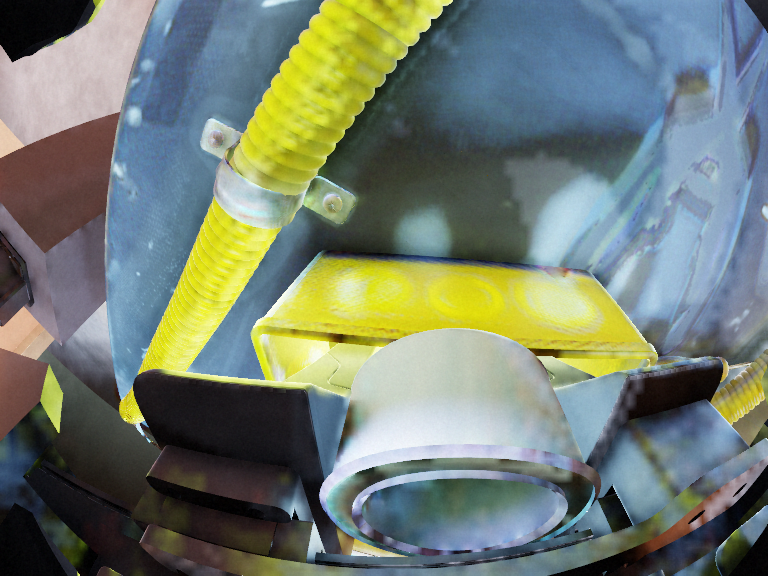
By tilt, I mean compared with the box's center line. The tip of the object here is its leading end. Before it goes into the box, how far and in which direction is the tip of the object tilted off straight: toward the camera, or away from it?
6° away from the camera
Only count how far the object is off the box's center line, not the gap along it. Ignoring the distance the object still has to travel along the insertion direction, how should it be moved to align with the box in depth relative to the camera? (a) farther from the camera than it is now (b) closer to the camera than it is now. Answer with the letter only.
a
